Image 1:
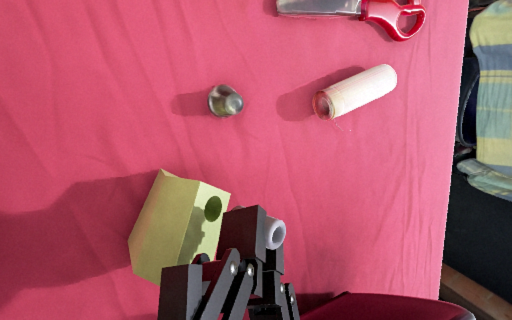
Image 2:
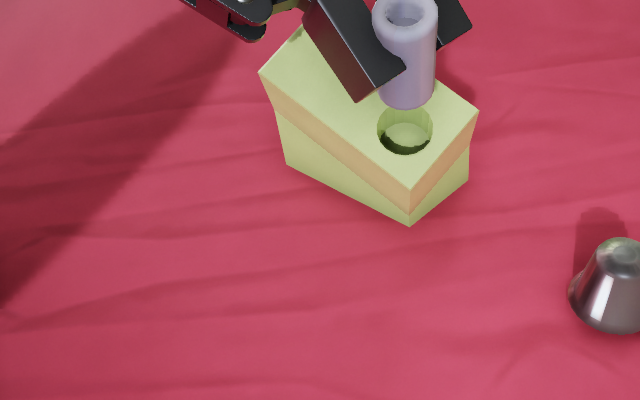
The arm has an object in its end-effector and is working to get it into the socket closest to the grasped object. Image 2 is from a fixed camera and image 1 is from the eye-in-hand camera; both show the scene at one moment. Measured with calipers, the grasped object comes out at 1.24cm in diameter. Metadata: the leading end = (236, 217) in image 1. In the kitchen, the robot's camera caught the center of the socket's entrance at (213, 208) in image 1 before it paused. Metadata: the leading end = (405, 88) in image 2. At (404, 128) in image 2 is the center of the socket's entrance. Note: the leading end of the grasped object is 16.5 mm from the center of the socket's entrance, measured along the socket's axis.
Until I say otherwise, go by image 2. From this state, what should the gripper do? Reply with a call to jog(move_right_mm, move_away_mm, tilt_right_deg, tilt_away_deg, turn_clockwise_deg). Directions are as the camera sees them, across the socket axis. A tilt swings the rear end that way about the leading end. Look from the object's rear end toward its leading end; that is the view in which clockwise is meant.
jog(0.1, -3.0, 1, -11, 0)
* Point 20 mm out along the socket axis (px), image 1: (245, 215)
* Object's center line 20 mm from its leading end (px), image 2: (404, 27)
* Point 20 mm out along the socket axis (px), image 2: (405, 94)
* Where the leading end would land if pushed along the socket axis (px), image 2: (404, 116)
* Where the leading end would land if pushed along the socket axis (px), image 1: (209, 211)

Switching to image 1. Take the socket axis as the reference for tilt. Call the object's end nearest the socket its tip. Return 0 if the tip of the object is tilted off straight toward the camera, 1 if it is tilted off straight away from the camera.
1
